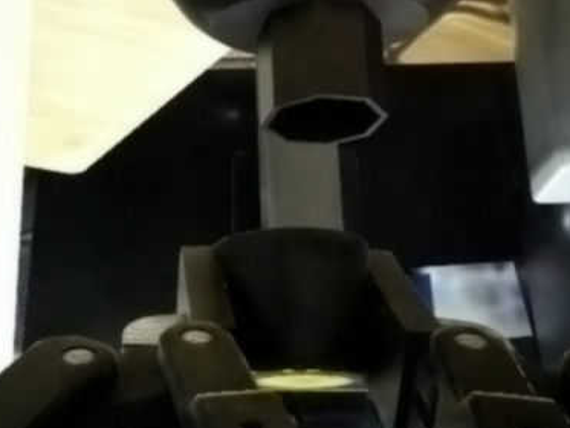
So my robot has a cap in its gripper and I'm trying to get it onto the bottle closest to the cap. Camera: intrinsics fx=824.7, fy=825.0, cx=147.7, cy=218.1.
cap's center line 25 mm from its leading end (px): (293, 373)
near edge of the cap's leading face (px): (284, 226)
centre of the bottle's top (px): (323, 121)
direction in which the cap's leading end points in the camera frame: [0.01, -0.95, 0.31]
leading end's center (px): (287, 250)
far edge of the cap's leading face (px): (290, 269)
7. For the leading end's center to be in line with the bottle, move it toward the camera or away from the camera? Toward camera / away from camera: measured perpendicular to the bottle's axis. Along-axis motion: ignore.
toward
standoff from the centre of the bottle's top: 27 mm
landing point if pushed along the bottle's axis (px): (282, 127)
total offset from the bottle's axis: 9 mm
